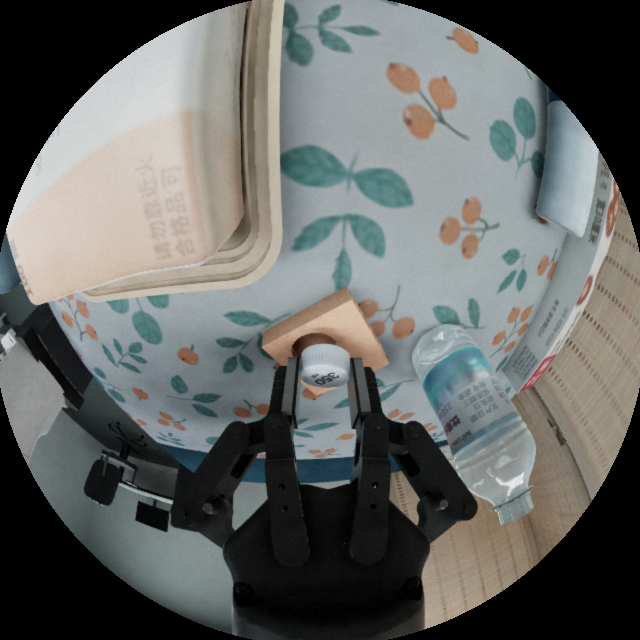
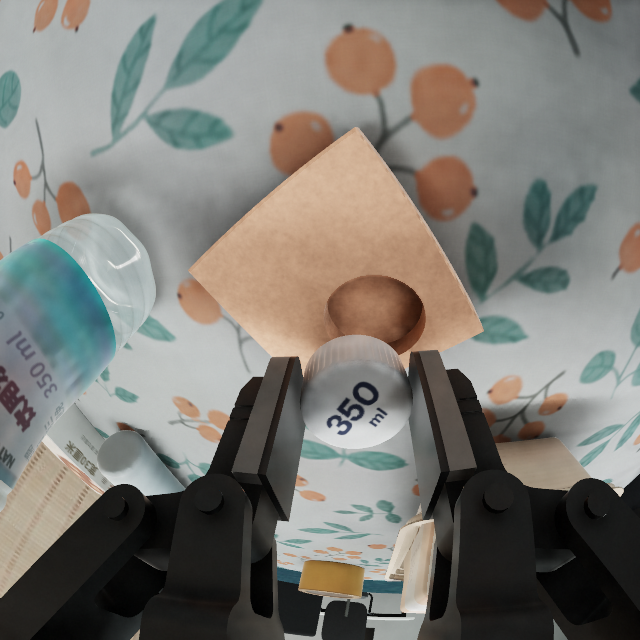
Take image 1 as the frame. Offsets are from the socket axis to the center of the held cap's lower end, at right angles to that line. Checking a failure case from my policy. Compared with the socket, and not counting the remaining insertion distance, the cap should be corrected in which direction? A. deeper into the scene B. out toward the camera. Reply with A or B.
A

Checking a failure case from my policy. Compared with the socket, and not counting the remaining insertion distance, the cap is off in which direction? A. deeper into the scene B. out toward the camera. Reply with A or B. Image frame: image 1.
B

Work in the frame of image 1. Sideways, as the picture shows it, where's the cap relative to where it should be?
Too far right

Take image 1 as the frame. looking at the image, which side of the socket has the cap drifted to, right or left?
right

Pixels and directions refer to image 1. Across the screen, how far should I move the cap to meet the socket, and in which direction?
6.6 mm to the left

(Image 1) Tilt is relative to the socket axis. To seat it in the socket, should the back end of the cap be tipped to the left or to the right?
right

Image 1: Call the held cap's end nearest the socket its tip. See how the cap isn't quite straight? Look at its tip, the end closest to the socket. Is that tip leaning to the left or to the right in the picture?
Right

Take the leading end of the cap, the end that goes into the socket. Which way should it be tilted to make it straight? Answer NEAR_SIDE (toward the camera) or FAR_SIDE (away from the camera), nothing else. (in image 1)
FAR_SIDE

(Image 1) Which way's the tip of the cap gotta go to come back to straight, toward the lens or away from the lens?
Away
